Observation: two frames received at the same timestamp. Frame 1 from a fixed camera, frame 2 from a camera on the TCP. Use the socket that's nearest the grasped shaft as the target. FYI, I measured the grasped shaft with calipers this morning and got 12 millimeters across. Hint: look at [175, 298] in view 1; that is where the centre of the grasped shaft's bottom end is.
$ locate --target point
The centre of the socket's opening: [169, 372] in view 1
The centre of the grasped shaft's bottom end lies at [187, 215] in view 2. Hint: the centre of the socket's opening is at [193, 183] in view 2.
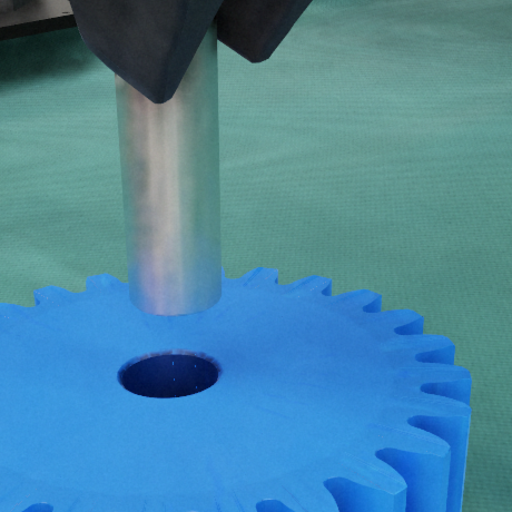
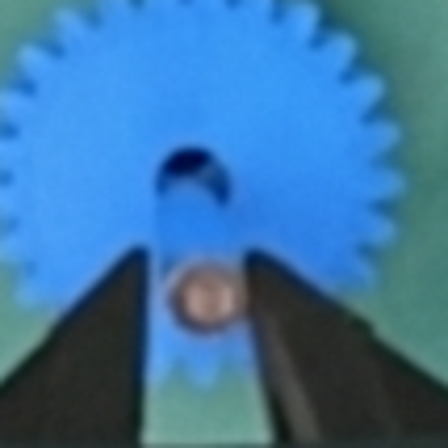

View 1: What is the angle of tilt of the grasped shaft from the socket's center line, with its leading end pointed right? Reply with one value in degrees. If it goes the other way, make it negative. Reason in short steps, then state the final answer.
Leading end at [175, 298]
20 mm back along its center line: [169, 146]
If it were straight, that would be at [166, 145]
The difference has a component of 3.0 px right
At about 8.3 px/mm, that's 3.0 / 8.3 = 0.4 mm
Its tail end leans asin(0.4 / 20) = 1° that way, so its leading end points left
=> -1
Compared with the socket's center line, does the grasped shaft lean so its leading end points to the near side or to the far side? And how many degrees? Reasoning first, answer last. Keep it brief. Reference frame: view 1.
If it were straight, the grasped shaft would be seen about 66° from end-on
It's seen about 66° from end-on
Its tail end leans 66 - 66 = 0°
=> 0°
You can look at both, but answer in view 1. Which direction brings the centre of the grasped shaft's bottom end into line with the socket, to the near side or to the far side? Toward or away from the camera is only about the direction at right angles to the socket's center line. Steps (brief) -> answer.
Leading end at [175, 298], socket at [169, 372]
Gap along the axis ≈ 12.7 mm
Pushed straight in, it lands at [181, 384]
Its miss has a component of 12.4 px to the near side
Scale that way ≈ 3.39 px/mm
Offset = 12.4 / 3.39 = 3.7 mm
=> far side
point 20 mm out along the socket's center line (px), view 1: [160, 236]
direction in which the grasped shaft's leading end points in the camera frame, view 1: [0.06, 0.86, 0.52]
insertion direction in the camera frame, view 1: [0.08, 0.86, 0.50]
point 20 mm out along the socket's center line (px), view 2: [200, 205]
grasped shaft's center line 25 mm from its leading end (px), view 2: [196, 252]
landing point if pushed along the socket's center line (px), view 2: [183, 201]
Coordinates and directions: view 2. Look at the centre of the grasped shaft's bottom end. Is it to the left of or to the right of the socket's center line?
left
